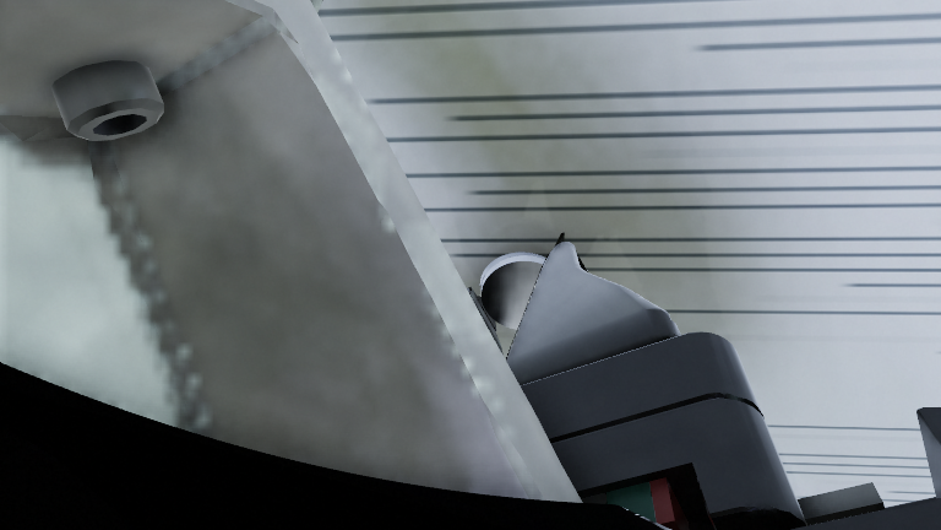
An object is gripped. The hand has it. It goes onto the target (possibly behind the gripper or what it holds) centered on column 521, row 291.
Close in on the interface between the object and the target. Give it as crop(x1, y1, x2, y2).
crop(420, 200, 570, 350)
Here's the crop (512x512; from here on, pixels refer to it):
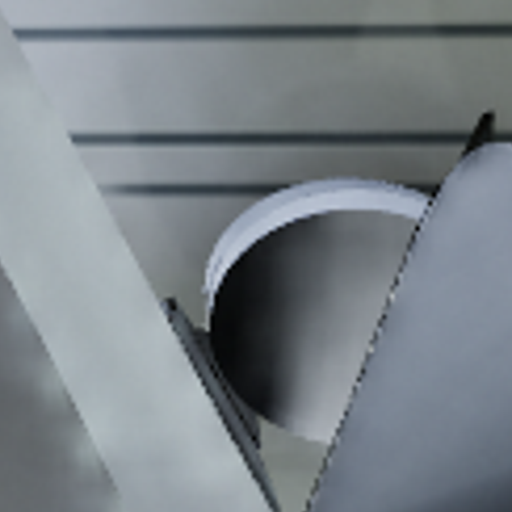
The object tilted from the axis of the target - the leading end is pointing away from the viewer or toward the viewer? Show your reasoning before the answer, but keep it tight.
If it were straight, the object would be seen about 41° from end-on
It's seen about 36° from end-on
Its rear end leans 41 - 36 = 5° toward the viewer, so its leading end points away from the viewer
=> Away
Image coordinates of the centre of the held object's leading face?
(356, 304)
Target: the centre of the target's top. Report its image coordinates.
(348, 311)
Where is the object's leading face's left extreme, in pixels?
(211, 300)
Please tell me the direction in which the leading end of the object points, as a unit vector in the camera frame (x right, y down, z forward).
[0.07, -0.56, 0.83]
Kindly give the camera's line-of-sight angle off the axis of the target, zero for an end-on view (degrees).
41°
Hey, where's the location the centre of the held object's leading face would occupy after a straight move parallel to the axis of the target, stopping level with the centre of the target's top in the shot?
(357, 285)
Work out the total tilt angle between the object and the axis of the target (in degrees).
5°
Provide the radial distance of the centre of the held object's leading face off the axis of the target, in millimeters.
2.5 mm
